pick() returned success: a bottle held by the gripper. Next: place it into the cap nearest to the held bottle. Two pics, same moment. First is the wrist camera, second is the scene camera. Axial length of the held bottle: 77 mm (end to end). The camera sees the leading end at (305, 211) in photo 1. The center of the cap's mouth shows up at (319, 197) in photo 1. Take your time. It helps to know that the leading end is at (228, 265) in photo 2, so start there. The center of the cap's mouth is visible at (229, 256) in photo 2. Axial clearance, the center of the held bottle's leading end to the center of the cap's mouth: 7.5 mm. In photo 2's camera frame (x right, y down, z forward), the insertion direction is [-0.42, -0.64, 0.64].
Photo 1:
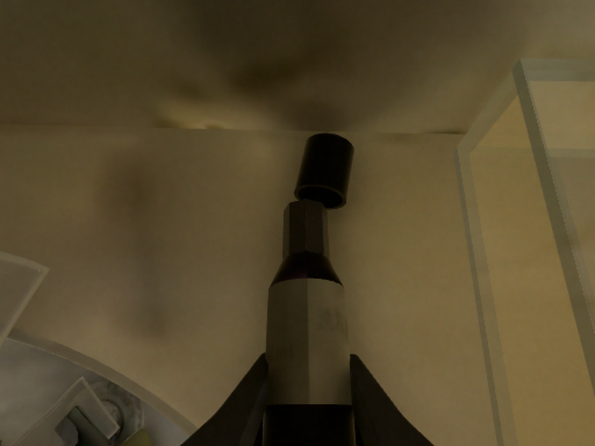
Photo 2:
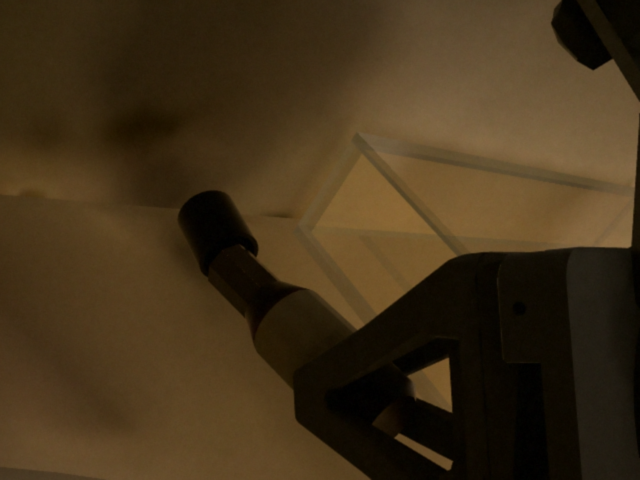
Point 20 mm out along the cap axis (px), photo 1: (310, 245)
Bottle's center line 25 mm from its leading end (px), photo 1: (306, 272)
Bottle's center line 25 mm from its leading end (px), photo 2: (274, 310)
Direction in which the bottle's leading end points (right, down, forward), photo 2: [-0.63, -0.54, 0.56]
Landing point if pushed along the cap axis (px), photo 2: (220, 250)
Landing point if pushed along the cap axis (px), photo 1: (308, 193)

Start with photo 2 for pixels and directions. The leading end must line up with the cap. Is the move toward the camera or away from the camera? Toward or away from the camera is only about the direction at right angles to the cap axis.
Away

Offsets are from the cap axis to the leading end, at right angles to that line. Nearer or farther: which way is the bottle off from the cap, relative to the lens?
Nearer

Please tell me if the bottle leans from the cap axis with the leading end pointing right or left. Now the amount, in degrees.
14° left

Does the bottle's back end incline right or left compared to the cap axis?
Right

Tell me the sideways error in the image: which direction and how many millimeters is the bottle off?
Left, 1.6 mm

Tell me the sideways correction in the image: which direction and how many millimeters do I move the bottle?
Right, 1.6 mm

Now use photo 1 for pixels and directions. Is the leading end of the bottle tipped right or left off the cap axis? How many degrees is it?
11° left

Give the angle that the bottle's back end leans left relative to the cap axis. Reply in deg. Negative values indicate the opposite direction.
-11

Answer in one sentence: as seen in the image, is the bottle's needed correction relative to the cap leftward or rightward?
Its needed correction is rightward.

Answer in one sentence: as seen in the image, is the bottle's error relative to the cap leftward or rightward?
Its error is leftward.

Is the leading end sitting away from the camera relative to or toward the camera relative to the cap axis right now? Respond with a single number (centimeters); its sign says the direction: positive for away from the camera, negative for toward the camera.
-0.16

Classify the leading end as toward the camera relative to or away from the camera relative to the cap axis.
Toward
